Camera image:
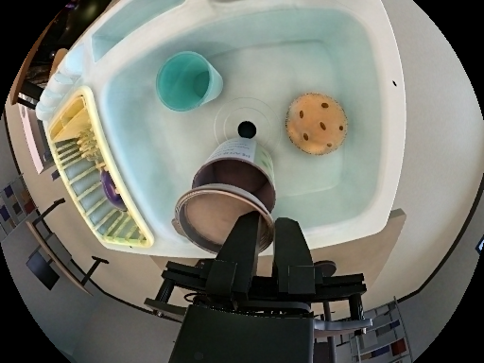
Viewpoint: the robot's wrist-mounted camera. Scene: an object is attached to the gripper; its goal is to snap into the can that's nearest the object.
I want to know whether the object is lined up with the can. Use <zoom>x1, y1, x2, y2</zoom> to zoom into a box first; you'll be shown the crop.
<zoom>170, 110, 340, 280</zoom>
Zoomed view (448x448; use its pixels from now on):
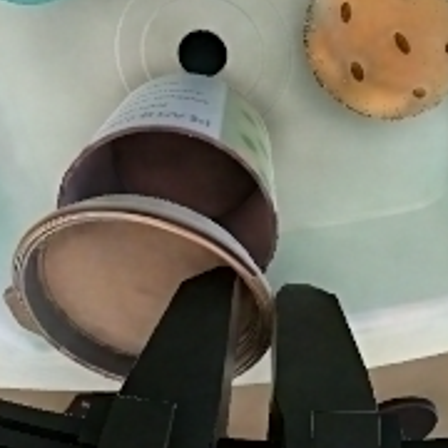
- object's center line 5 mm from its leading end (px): (140, 305)

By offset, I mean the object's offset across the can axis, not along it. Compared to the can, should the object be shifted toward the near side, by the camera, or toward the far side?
Toward the near side, 5.6 mm.
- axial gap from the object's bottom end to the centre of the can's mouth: 18.6 mm
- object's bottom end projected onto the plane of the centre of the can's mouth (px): (158, 248)
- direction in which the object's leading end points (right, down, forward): [0.16, -0.55, 0.82]
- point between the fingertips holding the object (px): (256, 304)
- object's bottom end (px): (145, 290)

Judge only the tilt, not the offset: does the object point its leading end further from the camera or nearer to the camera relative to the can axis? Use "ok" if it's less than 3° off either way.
nearer
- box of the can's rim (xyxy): [61, 131, 271, 311]
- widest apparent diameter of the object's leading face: 232 px
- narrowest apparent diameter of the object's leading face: 156 px
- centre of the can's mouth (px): (163, 232)
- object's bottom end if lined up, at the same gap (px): (150, 274)
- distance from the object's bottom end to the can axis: 5.6 mm
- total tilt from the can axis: 6°
